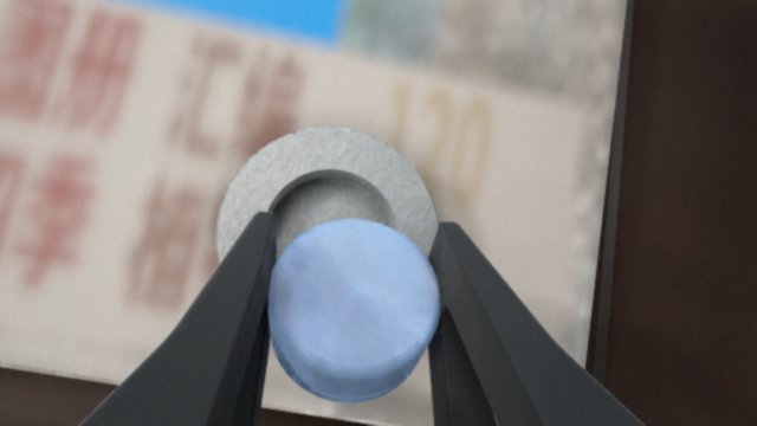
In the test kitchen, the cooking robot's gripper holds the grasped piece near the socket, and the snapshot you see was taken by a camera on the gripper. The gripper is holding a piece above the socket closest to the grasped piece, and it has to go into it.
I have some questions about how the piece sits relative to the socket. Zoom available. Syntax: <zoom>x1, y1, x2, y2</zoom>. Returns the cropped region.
<zoom>150, 36, 540, 426</zoom>
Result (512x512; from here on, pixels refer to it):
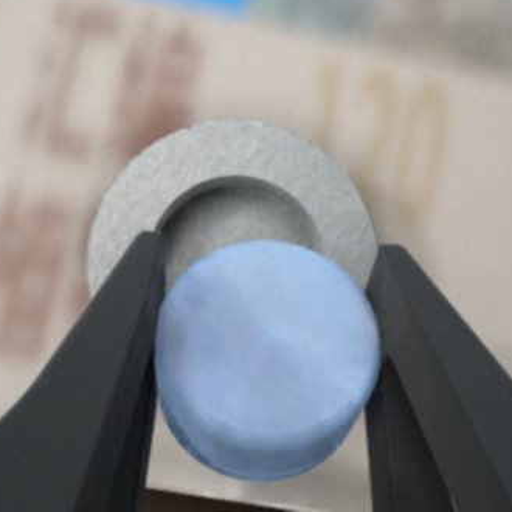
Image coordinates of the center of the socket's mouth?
(237, 261)
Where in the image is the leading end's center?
(260, 377)
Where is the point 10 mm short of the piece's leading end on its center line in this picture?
(266, 350)
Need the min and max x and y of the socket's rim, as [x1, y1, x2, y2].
[148, 175, 324, 350]
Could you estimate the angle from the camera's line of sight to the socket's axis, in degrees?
7
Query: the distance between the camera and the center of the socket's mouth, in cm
13.4 cm
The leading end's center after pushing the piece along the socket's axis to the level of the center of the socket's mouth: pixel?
(247, 369)
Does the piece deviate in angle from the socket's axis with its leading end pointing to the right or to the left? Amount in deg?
0°
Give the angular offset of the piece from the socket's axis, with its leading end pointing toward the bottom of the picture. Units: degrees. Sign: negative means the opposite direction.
25
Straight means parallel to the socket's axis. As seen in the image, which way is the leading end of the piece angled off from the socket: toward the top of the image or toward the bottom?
bottom
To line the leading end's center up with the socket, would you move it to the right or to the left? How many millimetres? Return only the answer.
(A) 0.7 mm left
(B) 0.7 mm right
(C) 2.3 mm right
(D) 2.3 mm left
D
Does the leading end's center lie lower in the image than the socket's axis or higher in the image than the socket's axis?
Lower
